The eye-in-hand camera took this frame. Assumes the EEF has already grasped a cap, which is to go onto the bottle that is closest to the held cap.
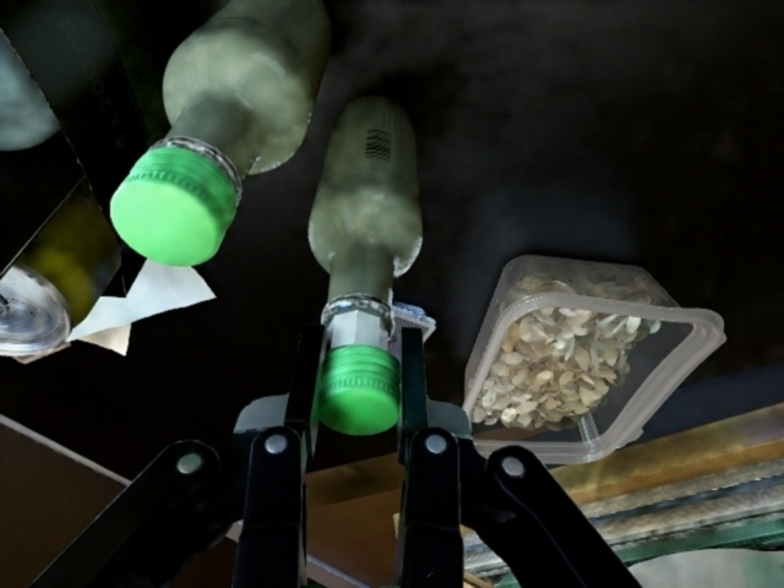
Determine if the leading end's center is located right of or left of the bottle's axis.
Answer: right
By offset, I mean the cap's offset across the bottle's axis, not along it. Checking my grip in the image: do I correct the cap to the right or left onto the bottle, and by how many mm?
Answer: Left, 2.4 mm
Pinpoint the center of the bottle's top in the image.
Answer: (354, 364)
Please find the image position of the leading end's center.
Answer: (361, 367)
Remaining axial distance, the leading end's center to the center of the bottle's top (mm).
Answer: 1.1 mm
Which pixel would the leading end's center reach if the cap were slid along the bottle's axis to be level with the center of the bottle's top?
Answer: (361, 365)
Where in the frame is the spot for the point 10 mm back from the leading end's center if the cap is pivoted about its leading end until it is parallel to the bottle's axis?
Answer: (359, 394)
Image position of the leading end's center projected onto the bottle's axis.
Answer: (354, 367)
